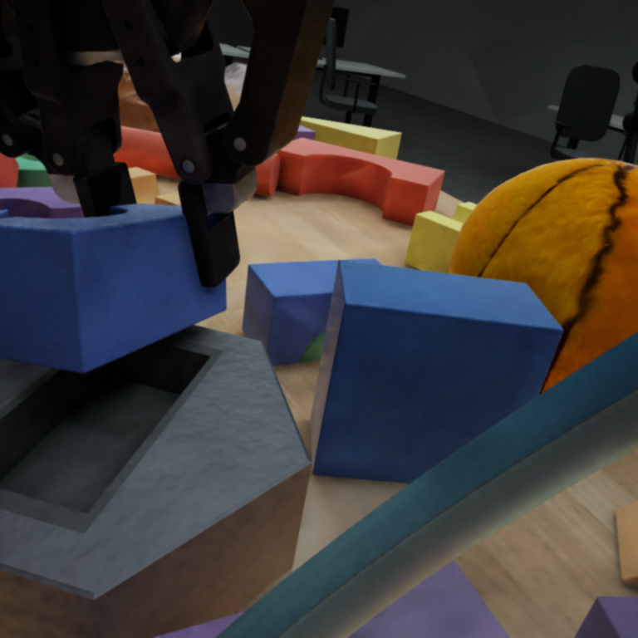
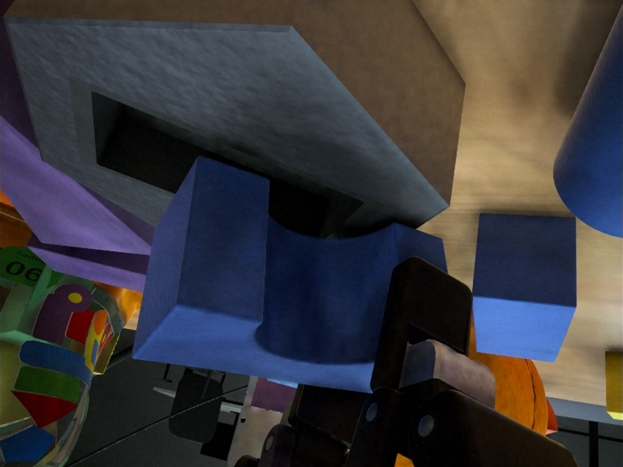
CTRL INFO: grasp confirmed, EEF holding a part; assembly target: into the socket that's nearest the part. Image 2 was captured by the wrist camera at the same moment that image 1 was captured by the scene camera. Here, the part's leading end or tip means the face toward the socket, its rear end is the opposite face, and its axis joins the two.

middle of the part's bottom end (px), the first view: x=120, y=329
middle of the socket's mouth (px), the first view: x=99, y=403
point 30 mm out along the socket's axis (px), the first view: x=96, y=314
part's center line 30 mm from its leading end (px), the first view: x=114, y=238
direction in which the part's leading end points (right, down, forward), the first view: [-0.02, 0.96, 0.27]
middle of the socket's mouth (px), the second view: x=223, y=182
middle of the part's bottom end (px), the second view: x=301, y=233
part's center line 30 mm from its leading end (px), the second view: x=300, y=333
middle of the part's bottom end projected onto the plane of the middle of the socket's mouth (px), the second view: x=309, y=203
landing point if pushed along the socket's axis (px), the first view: x=120, y=355
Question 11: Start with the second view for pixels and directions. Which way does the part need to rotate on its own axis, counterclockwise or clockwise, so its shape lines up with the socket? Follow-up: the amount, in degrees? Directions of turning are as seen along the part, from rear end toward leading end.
counterclockwise, 9°
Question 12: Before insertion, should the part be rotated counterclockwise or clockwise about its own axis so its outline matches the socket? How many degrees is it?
counterclockwise, 9°
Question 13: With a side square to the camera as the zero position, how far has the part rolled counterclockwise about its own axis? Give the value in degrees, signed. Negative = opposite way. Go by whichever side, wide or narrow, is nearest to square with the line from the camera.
-29
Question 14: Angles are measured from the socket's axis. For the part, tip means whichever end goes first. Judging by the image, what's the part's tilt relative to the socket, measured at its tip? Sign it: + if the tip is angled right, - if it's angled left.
-12°
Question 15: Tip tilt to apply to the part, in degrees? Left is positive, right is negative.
-12°
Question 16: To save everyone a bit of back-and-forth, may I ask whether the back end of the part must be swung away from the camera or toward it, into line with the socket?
Away
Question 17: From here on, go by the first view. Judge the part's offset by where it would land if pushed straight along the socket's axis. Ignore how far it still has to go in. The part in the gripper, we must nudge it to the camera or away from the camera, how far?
To the camera, 26 mm.
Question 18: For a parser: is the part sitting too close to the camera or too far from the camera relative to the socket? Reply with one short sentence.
It is too far from the camera.
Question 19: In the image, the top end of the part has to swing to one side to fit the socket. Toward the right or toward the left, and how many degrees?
Toward the right, 3°
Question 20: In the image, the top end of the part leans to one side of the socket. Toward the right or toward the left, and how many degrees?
Toward the left, 3°
